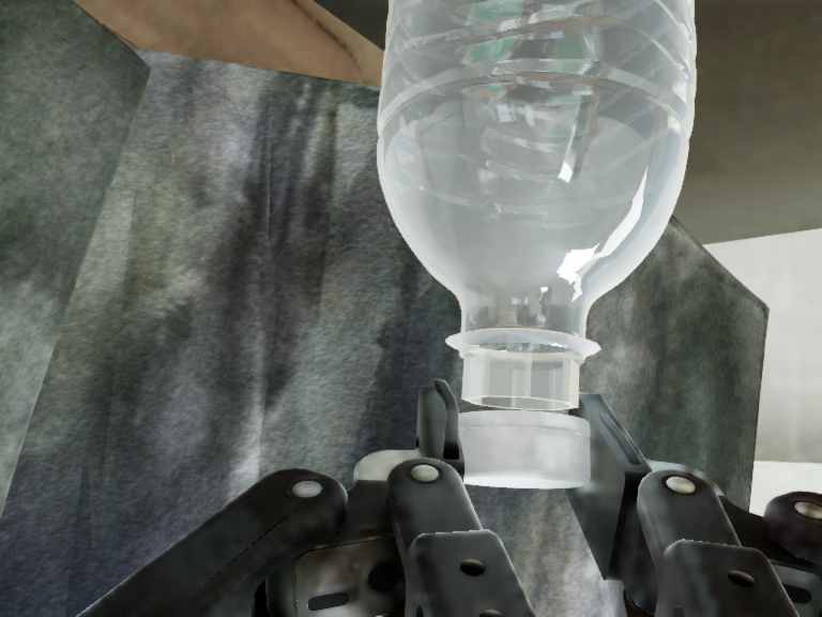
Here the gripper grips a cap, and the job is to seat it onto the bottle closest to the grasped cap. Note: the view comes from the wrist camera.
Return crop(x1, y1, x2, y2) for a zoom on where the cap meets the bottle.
crop(420, 320, 670, 570)
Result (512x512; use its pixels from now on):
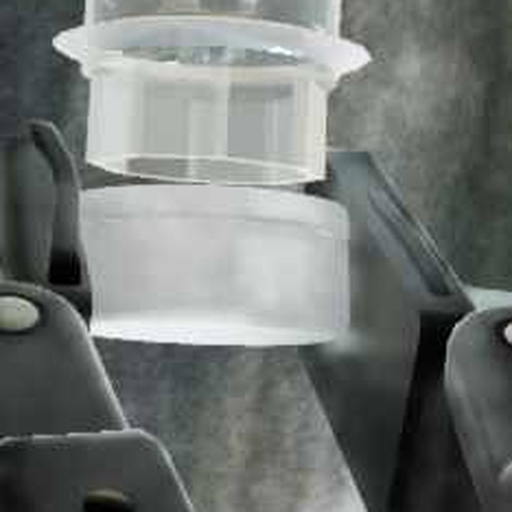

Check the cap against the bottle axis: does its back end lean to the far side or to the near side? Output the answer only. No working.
Near side

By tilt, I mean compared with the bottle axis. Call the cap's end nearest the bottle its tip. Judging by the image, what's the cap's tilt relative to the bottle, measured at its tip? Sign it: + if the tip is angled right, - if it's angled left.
-2°

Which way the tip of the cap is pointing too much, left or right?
It points too much to the left.

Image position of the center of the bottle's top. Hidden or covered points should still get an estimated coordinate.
[205, 171]

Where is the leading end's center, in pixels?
[200, 208]

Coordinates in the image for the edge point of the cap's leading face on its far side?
[199, 228]

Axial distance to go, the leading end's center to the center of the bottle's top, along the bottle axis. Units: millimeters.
3 mm

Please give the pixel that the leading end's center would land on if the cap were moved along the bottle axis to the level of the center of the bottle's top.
[201, 172]

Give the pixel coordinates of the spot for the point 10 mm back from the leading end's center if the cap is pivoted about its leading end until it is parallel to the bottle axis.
[195, 311]
